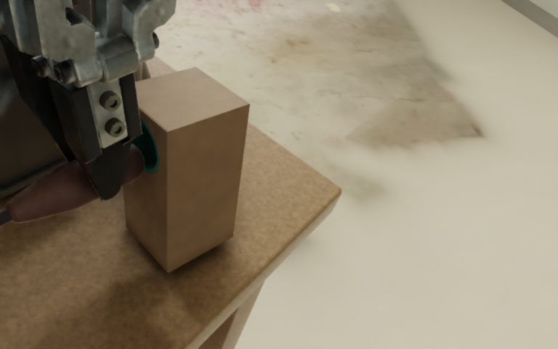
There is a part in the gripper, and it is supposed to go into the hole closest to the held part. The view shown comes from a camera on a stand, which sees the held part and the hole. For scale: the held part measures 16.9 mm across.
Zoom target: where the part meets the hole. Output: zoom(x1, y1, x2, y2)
zoom(10, 50, 230, 270)
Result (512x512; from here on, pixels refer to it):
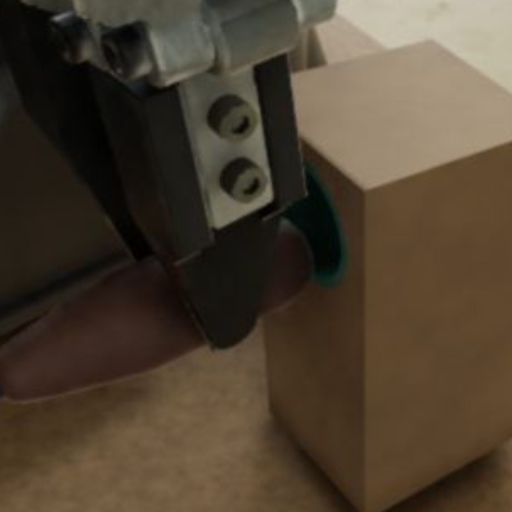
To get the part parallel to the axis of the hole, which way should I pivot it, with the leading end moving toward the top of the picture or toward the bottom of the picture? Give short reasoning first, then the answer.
Leading end at (296, 247)
30 mm back along its center line: (137, 319)
If it were straight, that would be at (129, 308)
The difference has a component of 13.0 px toward the bottom of the picture
At about 6.31 px/mm, that's 13.0 / 6.31 = 2.1 mm
Its tail end leans asin(2.1 / 30) = 4° that way, so its leading end points toward the top of the picture
Answer: down
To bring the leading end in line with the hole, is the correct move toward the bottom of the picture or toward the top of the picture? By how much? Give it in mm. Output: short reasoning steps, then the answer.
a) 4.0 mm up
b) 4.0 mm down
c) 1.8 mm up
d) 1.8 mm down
Leading end at (296, 247), hole at (306, 220)
Gap along the axis ≈ 1.5 mm
Pushed straight in, it lands at (304, 245)
Its miss has a component of 22.8 px toward the bottom of the picture
Scale that way ≈ 5.73 px/mm
Offset = 22.8 / 5.73 = 4.0 mm
Answer: a
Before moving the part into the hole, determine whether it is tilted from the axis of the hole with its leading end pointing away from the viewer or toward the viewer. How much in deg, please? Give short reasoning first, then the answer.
Leading end at (296, 247)
30 mm back along its center line: (137, 319)
If it were straight, that would be at (129, 308)
The difference has a component of 2.4 px toward the viewer
At about 1.73 px/mm, that's 2.4 / 1.73 = 1.4 mm
Its tail end leans asin(1.4 / 30) = 3° that way, so its leading end points away from the viewer
Answer: away, 3°
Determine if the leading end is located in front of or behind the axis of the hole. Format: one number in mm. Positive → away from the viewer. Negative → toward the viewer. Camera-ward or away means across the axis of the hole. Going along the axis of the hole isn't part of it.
4.6
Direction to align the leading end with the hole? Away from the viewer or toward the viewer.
toward
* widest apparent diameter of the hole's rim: 127 px
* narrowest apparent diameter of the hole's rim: 52 px
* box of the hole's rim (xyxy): [273, 159, 340, 279]
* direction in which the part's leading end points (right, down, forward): [0.65, -0.41, 0.64]
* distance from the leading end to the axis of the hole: 6.1 mm
